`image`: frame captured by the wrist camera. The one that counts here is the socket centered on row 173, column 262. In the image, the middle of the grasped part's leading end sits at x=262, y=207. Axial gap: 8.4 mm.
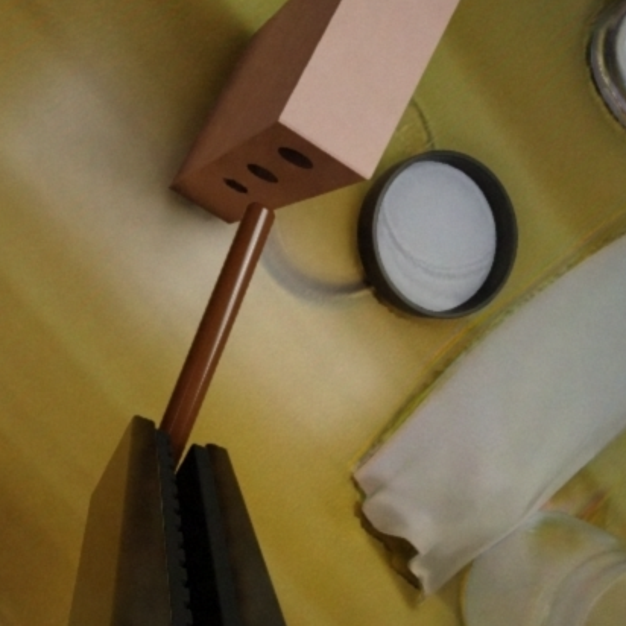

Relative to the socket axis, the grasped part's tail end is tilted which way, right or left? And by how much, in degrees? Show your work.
Leading end at x=262, y=207
50 mm back along its center line: x=173, y=434
If it were straight, that would be at x=149, y=424
The difference has a component of 25.9 px right
At about 5.04 px/mm, that's 25.9 / 5.04 = 5.1 mm
Its tail end leans asin(5.1 / 50) = 6° that way, so its leading end points left
=> 6 deg right
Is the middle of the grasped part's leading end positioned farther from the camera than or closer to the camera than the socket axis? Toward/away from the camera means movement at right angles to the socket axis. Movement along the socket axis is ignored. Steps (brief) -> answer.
Leading end at x=262, y=207, socket at x=262, y=173
Gap along the axis ≈ 8.4 mm
Pushed straight in, it lands at x=280, y=173
Its miss has a component of 8.5 px closer to the camera
Scale that way ≈ 1.46 px/mm
Offset = 8.5 / 1.46 = 5.8 mm
=> Closer
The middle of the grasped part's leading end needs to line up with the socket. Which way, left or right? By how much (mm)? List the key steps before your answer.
Leading end at x=262, y=207, socket at x=262, y=173
Gap along the axis ≈ 8.4 mm
Pushed straight in, it lands at x=280, y=173
Its miss has a component of 15.8 px right
Scale that way ≈ 4.67 px/mm
Offset = 15.8 / 4.67 = 3.4 mm
=> 3.4 mm left
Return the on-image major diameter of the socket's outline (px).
36
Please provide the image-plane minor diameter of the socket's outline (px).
11
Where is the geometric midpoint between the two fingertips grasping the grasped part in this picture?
x=159, y=484
